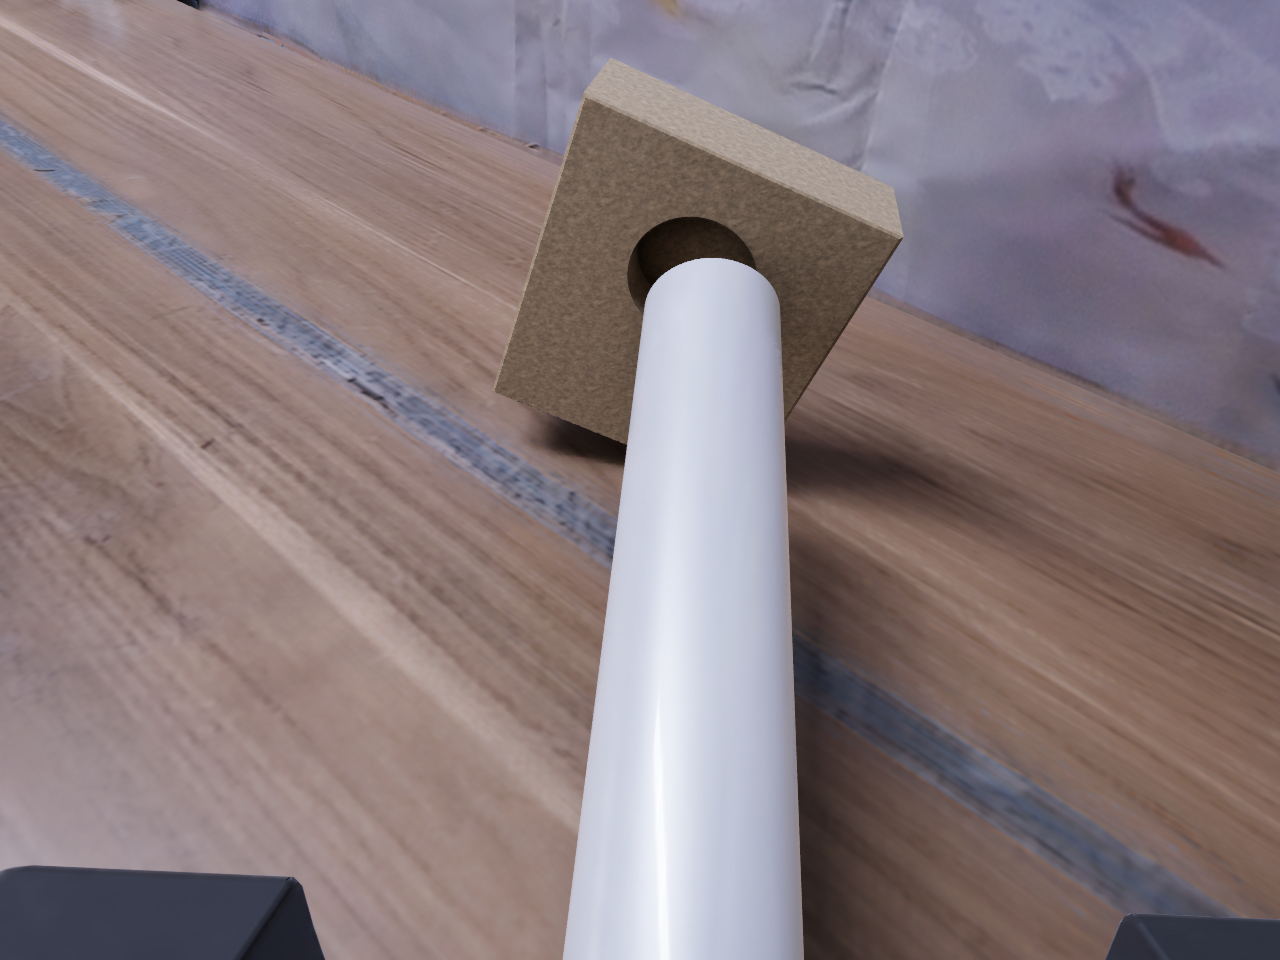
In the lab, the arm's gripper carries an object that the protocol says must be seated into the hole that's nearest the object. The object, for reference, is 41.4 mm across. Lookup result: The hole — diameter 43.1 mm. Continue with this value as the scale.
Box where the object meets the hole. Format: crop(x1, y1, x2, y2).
crop(410, 100, 1070, 760)
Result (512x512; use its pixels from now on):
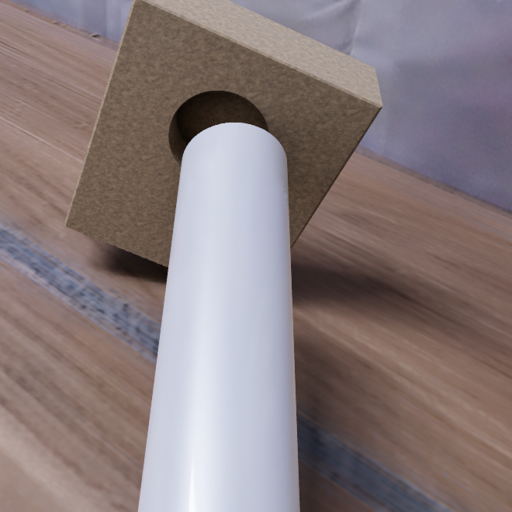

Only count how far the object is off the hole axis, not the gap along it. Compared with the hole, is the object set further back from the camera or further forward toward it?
Further forward

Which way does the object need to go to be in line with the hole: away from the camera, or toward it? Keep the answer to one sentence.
It needs to go away from the camera.

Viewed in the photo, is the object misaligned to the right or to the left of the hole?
Right

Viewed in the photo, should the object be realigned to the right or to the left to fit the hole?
Left

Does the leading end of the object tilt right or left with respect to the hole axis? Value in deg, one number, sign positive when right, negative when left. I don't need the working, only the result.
-6

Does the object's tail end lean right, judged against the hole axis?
Yes

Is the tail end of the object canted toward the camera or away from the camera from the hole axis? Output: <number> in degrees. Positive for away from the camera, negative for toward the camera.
10

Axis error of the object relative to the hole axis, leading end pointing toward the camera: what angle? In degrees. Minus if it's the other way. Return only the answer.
10
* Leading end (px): [234, 163]
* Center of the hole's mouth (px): [218, 140]
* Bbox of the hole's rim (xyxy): [168, 90, 269, 184]
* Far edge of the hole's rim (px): [209, 183]
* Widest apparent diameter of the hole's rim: 101 px
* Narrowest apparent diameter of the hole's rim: 93 px
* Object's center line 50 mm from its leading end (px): [229, 256]
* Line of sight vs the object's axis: 39°
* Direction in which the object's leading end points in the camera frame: [0.08, -0.78, 0.62]
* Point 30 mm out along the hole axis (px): [209, 174]
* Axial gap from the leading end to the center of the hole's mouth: 21.1 mm
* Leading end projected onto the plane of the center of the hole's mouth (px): [238, 139]
